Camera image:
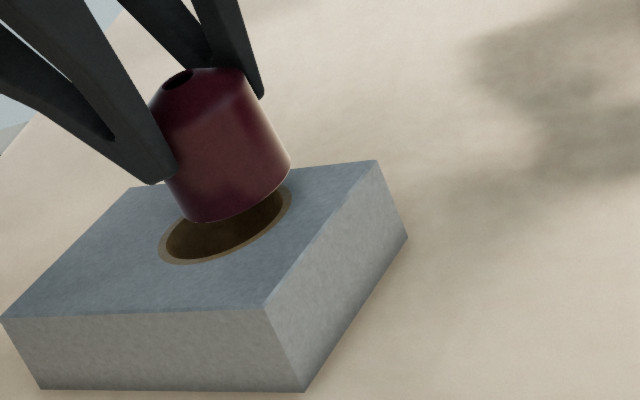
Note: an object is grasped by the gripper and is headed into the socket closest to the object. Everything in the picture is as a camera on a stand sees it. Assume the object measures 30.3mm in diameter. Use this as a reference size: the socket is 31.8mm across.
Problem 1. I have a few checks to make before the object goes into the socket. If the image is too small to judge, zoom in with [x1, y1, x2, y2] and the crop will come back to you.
[60, 0, 380, 320]
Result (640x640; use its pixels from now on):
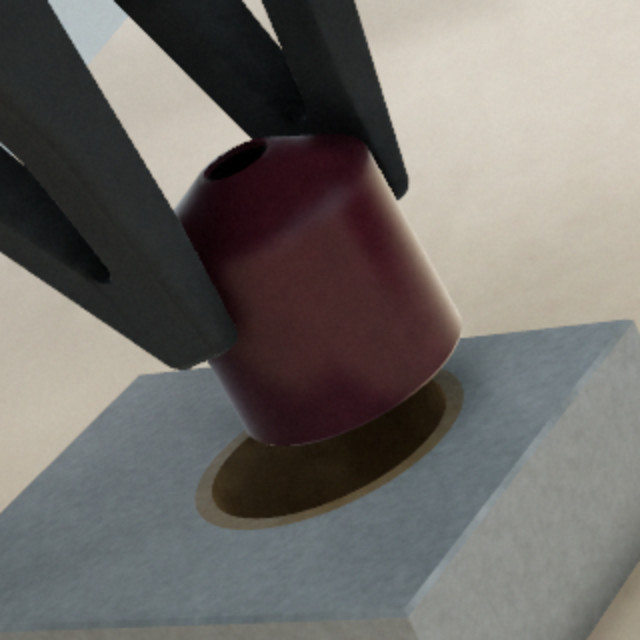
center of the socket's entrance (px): (328, 444)
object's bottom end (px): (353, 372)
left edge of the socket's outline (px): (212, 499)
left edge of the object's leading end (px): (246, 431)
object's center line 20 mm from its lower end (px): (280, 241)
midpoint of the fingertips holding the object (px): (298, 282)
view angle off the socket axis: 66.2°
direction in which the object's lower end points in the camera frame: [0.41, 0.79, 0.45]
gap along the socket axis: 6.1 mm
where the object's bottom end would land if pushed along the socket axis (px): (372, 412)
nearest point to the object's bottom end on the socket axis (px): (309, 404)
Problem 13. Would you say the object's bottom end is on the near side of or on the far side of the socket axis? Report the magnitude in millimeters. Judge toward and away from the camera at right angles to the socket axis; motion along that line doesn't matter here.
3.0 mm to the far side
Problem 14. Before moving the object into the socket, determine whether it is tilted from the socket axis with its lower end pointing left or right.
right
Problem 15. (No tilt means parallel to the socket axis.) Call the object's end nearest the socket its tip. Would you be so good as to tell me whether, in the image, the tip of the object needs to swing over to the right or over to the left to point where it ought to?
It needs to swing 3.7° over to the left.
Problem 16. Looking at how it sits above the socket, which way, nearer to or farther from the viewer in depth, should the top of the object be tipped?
Away from the viewer
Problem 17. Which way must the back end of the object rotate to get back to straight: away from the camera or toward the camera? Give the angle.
Away from the camera, 1.7°
